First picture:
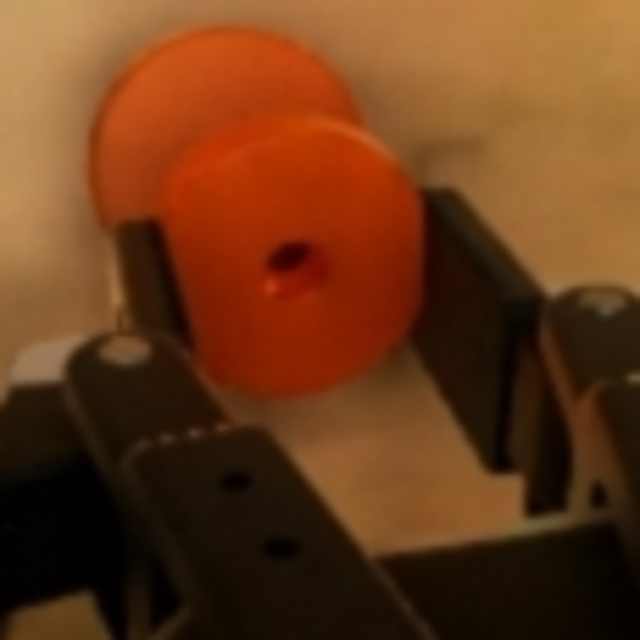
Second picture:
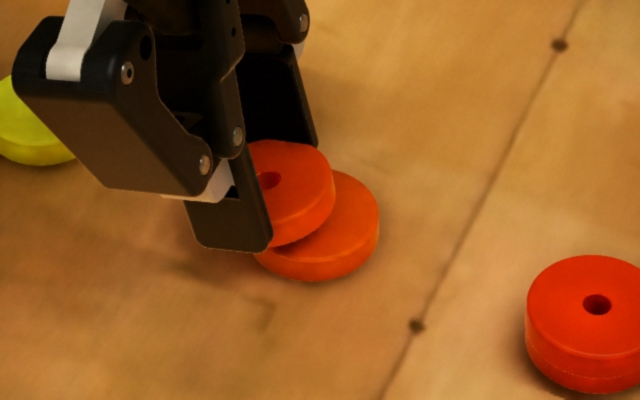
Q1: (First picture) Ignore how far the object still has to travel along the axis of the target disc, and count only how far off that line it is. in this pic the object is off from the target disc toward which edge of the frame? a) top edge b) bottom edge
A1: b
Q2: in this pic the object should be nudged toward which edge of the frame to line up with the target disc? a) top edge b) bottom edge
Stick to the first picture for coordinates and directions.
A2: a
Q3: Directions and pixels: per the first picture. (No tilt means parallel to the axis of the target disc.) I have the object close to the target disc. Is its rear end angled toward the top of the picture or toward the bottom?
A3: Bottom
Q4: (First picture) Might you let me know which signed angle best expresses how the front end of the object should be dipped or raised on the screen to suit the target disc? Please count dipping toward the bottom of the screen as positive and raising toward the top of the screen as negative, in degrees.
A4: +8.5°
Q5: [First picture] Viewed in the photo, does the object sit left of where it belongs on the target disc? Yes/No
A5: No
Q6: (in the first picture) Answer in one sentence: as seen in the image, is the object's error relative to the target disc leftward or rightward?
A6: Its error is rightward.
